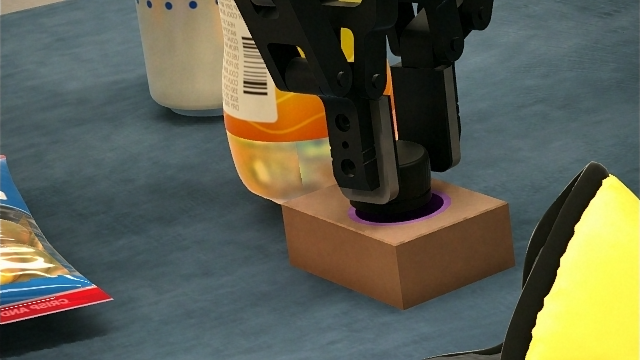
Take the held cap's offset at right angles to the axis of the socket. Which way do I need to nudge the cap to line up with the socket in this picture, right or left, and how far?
Right, 2.7 mm
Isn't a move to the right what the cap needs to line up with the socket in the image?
Yes
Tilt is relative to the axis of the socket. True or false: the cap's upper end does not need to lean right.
true
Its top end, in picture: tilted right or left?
right
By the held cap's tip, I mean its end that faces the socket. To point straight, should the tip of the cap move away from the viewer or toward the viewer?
toward
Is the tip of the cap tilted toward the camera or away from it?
away
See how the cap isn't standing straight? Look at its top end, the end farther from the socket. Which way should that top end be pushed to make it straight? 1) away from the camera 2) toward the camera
1
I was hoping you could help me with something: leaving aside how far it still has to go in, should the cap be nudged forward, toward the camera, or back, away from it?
forward
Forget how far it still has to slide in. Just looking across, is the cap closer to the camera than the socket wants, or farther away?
farther away
